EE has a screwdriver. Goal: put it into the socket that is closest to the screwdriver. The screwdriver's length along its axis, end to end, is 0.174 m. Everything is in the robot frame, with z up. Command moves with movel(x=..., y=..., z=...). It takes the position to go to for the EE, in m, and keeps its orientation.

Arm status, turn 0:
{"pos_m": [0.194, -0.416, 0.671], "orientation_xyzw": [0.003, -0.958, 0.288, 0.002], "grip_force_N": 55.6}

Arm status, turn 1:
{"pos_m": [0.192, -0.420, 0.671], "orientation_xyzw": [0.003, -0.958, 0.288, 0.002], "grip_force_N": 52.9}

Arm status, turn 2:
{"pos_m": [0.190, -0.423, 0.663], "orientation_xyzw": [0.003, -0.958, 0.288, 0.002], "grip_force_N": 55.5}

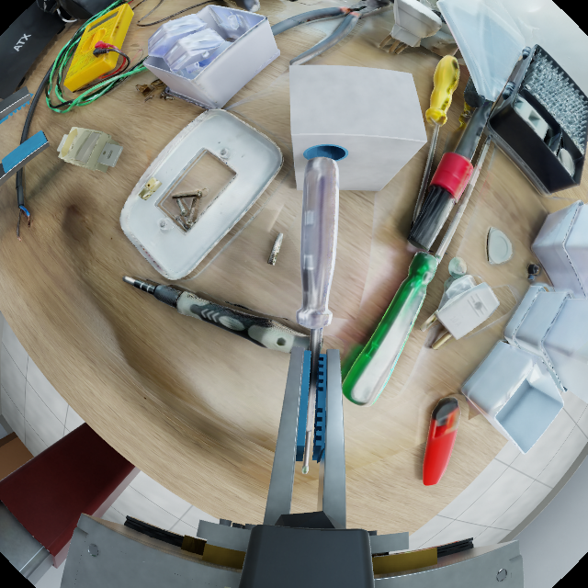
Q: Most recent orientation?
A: [0.003, -0.958, 0.288, 0.002]
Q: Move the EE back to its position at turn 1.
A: movel(x=0.192, y=-0.420, z=0.671)
